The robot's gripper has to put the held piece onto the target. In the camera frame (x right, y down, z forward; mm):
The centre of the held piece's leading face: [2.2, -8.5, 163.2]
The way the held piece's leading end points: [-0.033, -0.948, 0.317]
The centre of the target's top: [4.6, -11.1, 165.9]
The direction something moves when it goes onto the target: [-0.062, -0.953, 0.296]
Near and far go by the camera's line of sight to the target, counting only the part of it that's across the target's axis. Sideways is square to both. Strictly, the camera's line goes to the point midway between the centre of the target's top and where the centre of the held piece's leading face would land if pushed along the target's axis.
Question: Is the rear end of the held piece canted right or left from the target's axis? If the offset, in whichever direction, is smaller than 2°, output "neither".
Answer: neither

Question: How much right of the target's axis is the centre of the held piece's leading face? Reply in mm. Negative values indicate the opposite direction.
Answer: -3

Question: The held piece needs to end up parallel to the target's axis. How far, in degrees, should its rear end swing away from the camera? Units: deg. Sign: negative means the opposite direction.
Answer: 1

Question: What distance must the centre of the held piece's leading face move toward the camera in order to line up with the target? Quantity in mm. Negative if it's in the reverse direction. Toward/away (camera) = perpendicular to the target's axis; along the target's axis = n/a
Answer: -2
